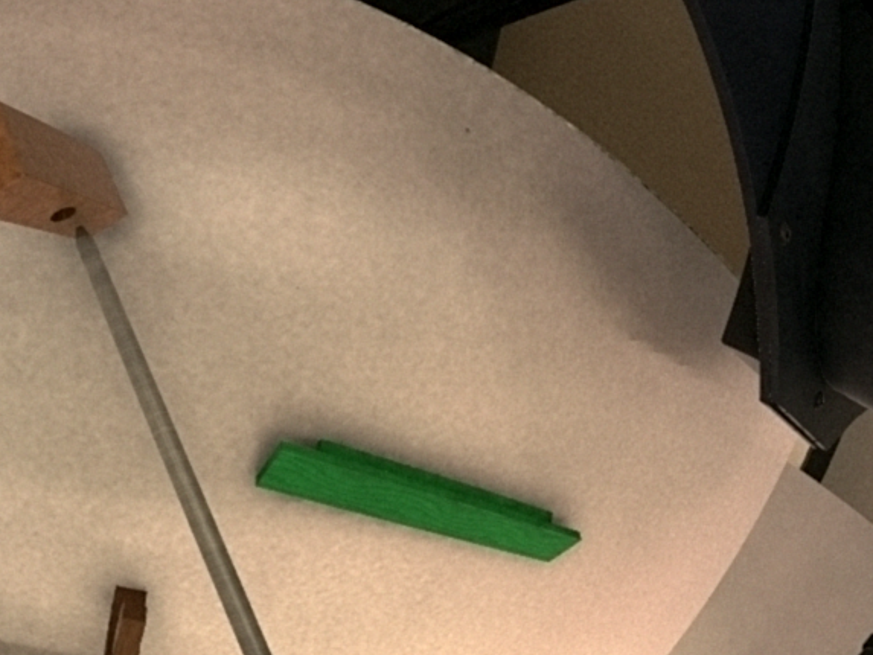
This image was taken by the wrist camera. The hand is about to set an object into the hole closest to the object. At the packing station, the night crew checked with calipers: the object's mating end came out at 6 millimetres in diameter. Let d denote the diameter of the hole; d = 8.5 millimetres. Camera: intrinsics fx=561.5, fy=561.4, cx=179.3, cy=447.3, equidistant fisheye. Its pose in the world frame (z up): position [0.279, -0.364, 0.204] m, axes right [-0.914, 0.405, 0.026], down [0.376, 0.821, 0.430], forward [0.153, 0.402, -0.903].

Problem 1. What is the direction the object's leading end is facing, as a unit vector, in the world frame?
[0.06, -0.72, -0.69]
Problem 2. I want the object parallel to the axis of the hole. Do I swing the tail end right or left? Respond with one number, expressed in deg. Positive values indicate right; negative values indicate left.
0
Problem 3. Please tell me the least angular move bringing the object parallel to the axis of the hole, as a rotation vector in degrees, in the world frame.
[-20, 1, -3]
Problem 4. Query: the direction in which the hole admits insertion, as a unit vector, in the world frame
[0.00, -0.92, -0.39]
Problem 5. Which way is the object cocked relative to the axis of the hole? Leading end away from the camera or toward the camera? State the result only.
away
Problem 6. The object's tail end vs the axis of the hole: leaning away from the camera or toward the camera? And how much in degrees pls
toward, 21°
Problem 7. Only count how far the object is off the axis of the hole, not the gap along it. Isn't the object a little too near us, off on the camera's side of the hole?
No
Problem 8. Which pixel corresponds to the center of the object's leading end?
[79, 228]
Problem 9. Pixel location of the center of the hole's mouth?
[63, 214]
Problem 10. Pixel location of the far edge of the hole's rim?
[65, 219]
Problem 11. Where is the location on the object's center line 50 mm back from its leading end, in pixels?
[130, 350]
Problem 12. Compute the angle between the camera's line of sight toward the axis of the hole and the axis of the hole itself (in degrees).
64°
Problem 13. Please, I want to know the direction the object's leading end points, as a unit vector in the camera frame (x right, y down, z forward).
[-0.37, -0.87, 0.34]
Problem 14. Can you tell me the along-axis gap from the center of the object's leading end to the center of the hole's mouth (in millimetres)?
2.3 mm
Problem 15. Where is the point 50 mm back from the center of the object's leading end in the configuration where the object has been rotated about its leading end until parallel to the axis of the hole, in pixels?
[137, 370]
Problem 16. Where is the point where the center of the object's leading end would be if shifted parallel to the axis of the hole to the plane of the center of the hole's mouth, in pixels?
[76, 222]
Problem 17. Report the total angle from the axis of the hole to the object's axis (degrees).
21°
